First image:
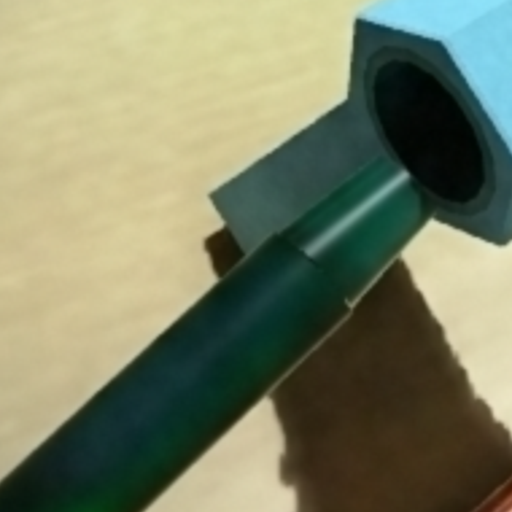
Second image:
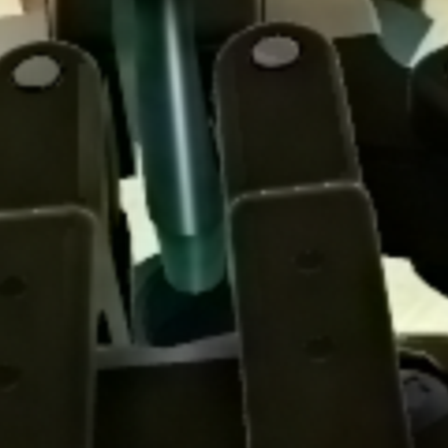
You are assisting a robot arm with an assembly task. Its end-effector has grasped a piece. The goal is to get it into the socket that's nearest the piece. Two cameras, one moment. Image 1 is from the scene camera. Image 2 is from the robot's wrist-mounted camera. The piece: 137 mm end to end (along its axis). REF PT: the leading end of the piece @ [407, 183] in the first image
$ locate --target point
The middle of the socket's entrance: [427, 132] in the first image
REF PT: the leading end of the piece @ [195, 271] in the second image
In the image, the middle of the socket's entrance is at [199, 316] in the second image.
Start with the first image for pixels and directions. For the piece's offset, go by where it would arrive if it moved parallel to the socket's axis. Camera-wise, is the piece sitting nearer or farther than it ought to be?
farther

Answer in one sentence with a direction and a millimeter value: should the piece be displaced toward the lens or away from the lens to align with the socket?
It should be displaced 5.2 mm toward the lens.

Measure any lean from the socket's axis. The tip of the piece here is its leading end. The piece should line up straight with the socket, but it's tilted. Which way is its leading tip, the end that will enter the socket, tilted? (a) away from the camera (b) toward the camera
b

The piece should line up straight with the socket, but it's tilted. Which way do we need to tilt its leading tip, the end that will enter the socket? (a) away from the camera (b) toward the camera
a
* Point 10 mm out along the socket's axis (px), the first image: [354, 180]
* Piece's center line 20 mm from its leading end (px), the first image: [267, 314]
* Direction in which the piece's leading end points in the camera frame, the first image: [0.70, -0.65, 0.29]
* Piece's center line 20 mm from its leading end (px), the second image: [185, 175]
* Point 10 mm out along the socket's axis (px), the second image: [196, 288]
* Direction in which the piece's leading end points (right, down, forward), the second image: [0.10, 0.81, 0.58]
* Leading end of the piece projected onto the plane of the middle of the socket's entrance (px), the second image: [196, 278]
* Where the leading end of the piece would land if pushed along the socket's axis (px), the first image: [425, 171]
